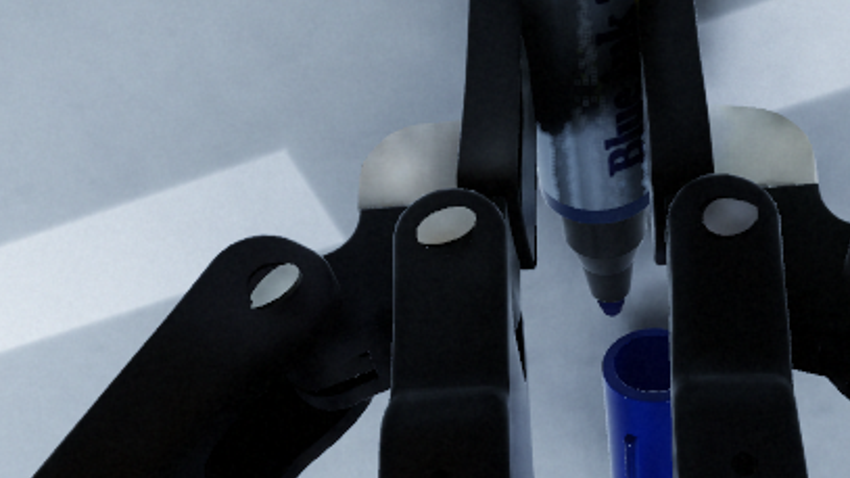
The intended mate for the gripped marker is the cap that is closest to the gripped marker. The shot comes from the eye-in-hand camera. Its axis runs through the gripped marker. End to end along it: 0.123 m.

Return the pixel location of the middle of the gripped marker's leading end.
[612, 314]
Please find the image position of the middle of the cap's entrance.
[653, 362]
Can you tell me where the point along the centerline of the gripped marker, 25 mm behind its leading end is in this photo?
[603, 209]
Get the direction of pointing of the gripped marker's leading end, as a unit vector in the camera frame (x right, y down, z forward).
[0.06, 0.72, 0.69]
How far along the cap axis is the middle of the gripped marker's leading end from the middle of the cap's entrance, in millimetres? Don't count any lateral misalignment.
9 mm
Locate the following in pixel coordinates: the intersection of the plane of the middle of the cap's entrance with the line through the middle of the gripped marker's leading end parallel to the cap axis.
[614, 354]
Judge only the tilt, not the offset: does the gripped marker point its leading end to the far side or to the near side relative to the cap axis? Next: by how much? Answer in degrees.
Far side, 8°
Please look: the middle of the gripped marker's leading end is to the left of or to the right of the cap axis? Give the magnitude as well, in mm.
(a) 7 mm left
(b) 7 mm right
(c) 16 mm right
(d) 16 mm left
a
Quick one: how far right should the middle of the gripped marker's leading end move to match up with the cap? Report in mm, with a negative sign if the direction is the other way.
7
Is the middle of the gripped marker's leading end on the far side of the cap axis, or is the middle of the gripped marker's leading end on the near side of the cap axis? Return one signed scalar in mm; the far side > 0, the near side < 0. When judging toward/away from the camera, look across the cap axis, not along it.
3
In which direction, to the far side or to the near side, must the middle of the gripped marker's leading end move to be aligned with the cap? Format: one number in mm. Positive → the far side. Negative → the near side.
-3
